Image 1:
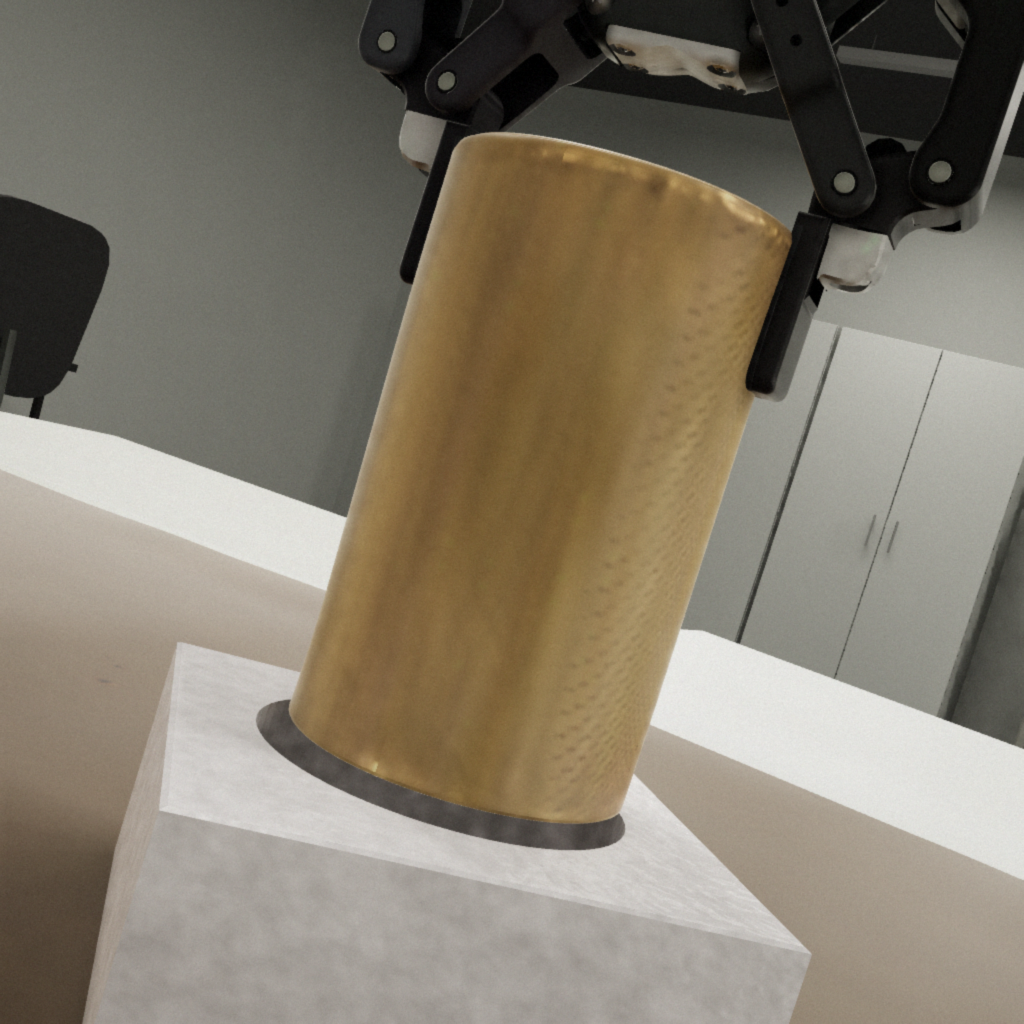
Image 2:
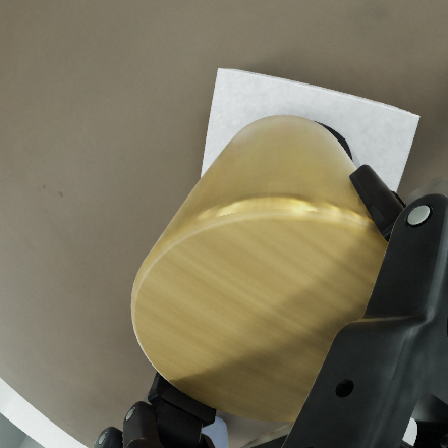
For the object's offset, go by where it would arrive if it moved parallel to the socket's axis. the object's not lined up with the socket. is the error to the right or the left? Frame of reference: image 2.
to the left
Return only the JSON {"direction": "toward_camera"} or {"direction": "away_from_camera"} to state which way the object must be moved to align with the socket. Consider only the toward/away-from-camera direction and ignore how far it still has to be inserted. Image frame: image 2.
{"direction": "away_from_camera"}
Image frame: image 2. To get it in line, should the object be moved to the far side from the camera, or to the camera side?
To the far side from the camera, 5.3 mm.
